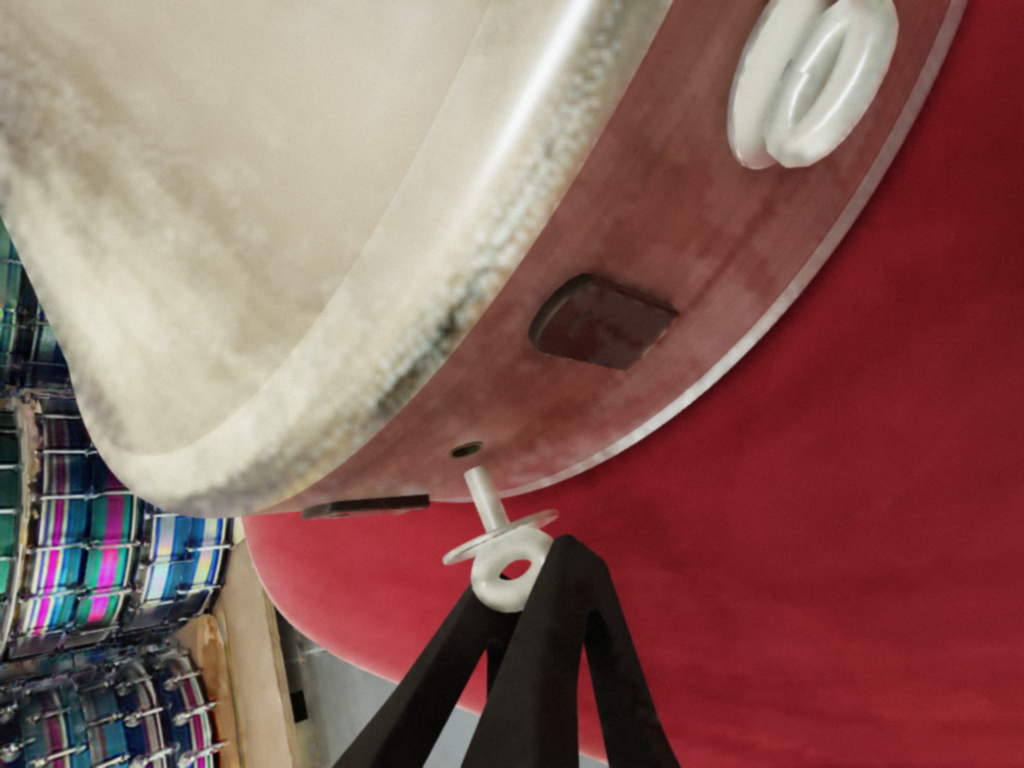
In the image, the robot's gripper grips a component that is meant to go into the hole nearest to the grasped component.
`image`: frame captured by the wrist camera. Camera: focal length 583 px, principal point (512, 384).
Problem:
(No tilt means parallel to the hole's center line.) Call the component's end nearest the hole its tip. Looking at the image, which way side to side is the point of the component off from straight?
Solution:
Left
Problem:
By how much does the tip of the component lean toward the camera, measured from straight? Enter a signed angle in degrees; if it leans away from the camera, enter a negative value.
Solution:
3.8°
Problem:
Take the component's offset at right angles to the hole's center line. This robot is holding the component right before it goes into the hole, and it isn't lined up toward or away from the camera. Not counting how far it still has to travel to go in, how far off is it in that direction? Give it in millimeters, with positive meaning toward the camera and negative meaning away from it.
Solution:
-7 mm
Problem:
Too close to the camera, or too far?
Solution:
Too far.
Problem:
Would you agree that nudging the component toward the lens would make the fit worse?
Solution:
No
